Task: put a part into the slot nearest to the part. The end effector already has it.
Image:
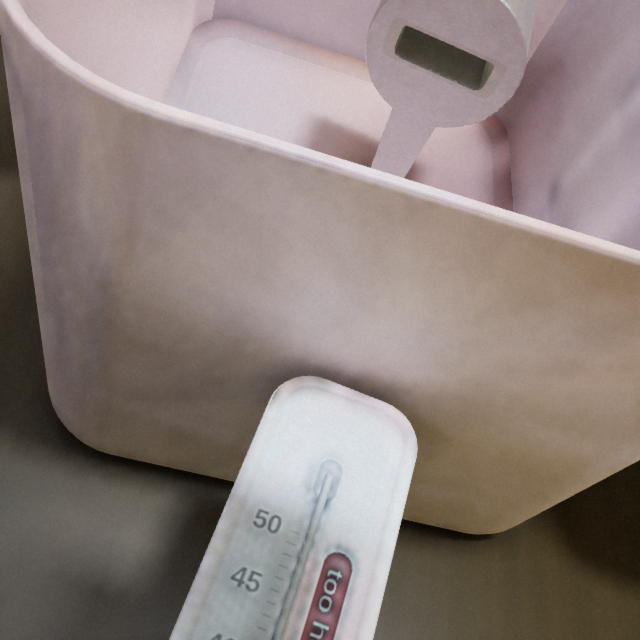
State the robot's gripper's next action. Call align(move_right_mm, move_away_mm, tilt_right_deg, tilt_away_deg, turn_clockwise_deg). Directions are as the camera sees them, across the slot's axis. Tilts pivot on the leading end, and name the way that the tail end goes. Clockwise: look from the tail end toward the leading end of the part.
align(-3.7, -2.3, 1, 1, 3)

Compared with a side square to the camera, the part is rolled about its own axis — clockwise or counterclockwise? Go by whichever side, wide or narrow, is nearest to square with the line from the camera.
Clockwise

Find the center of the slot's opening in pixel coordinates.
(442, 59)

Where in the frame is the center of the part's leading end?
(350, 400)

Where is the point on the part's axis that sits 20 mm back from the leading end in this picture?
(321, 488)

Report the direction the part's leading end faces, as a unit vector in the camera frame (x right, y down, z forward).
[0.29, -0.73, 0.62]

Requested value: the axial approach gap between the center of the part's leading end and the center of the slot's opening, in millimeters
124.9

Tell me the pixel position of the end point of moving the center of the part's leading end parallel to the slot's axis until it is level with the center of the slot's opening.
(452, 69)
